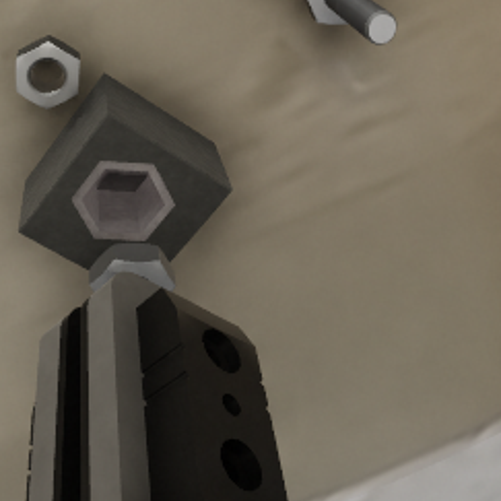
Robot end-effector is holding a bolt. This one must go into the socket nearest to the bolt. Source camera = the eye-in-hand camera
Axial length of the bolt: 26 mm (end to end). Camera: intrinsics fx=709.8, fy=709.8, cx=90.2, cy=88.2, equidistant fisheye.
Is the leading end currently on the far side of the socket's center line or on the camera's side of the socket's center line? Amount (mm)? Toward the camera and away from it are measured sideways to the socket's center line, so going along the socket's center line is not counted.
0.2 mm to the camera's side
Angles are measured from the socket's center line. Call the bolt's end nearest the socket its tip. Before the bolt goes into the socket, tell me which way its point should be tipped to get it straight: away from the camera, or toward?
Away
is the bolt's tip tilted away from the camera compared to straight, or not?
no
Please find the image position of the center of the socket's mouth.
(123, 202)
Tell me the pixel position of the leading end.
(131, 268)
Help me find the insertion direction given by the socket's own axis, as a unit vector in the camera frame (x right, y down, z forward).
[-0.01, -0.36, 0.93]
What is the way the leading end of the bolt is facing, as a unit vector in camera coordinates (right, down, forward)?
[-0.02, -0.54, 0.84]
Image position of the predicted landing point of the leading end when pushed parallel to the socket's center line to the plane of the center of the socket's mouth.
(124, 201)
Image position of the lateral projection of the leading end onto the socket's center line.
(130, 269)
